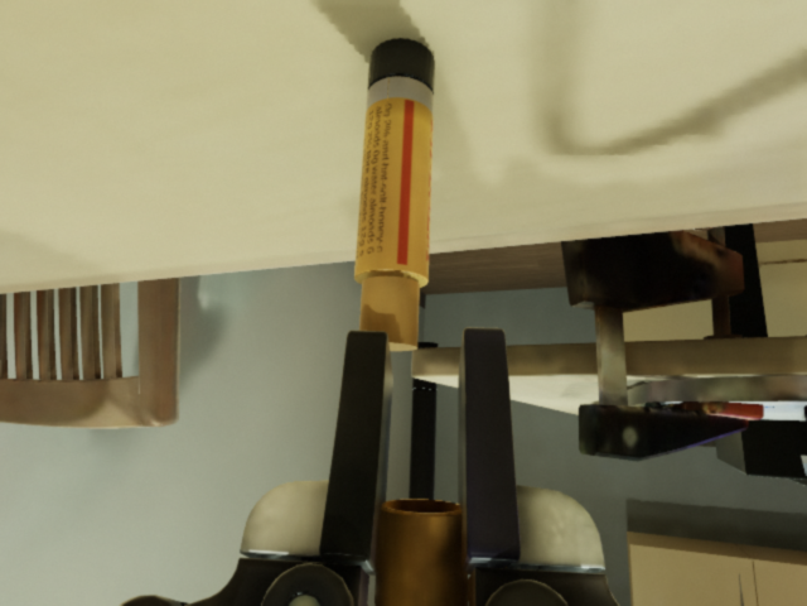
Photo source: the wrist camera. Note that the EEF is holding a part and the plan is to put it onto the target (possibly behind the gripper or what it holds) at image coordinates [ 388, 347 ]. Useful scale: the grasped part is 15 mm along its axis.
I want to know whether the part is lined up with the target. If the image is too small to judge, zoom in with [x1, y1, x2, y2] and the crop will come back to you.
[240, 186, 660, 606]
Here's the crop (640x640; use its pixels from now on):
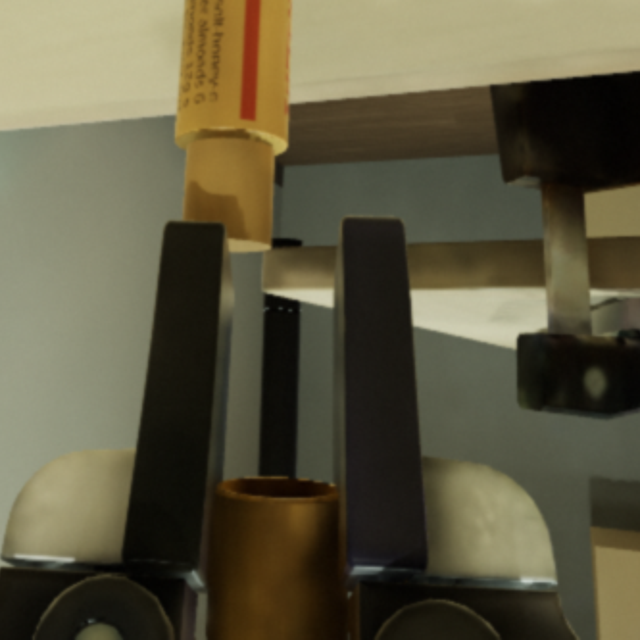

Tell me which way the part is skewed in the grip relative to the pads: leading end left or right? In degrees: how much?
Left, 0.3 degrees

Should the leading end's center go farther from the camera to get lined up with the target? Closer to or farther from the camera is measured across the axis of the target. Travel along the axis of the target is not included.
Yes

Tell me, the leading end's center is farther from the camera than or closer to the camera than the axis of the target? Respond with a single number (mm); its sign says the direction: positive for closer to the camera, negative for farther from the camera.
5

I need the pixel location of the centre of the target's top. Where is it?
(226,245)

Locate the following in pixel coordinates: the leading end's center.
(279,487)

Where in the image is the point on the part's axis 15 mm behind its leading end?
(276,635)

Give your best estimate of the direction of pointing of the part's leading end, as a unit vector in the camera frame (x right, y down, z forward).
[0.03, -0.97, 0.23]

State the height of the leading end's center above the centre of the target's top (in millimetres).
28 mm

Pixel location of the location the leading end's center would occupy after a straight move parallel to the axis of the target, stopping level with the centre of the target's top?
(286,242)
